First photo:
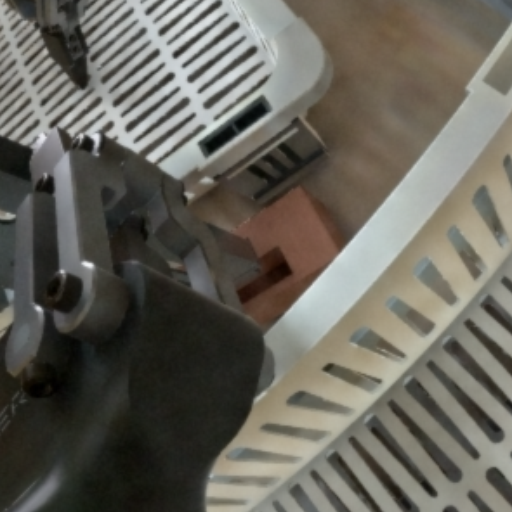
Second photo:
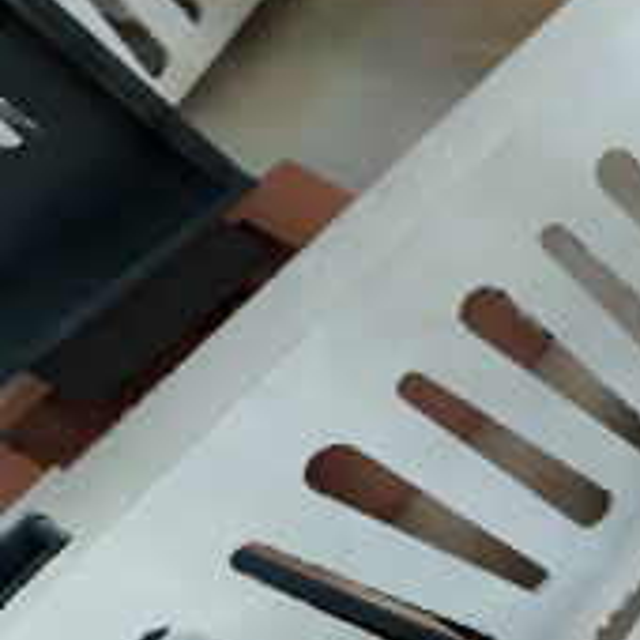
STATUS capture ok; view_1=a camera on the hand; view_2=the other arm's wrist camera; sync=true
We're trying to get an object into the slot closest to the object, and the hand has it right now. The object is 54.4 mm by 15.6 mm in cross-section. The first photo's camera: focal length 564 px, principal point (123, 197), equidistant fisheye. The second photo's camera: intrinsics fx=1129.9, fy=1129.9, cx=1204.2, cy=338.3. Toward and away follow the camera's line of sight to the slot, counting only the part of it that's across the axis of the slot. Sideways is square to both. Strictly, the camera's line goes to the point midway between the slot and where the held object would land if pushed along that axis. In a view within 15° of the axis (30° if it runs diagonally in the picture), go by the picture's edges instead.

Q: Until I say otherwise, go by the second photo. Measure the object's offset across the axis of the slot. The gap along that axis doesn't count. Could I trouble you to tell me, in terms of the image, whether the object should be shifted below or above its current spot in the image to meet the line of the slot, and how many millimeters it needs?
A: Below, 4.5 mm
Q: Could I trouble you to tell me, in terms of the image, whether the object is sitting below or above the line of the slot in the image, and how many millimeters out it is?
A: Above, 4.5 mm
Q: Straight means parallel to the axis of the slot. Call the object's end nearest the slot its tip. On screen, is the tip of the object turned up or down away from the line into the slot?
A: down
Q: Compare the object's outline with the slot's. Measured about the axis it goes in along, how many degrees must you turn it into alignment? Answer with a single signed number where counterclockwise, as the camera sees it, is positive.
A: +2 degrees
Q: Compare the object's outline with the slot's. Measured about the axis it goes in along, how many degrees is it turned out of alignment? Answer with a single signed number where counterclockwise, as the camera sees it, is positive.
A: -2 degrees
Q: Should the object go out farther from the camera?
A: Yes
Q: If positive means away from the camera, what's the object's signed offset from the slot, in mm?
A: -4.1 mm
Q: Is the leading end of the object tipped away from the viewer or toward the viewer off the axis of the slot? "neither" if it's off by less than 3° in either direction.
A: away
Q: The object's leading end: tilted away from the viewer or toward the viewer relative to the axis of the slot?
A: away
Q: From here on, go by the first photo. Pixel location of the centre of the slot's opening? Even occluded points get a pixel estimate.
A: (241, 287)
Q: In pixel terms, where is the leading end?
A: (227, 284)
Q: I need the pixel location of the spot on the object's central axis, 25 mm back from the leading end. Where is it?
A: (202, 277)
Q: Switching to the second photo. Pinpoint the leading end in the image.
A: (170, 319)
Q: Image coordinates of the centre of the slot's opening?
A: (154, 339)
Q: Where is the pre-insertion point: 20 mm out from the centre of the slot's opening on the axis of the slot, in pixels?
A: (60, 285)
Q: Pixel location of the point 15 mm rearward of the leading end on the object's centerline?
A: (109, 278)
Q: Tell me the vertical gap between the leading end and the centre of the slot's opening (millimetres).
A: 4.1
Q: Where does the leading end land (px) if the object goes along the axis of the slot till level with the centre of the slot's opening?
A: (187, 330)
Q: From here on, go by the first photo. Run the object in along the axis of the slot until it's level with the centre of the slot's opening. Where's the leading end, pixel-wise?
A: (231, 284)
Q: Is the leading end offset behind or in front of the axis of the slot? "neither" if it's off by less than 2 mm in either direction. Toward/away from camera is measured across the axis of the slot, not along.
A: behind
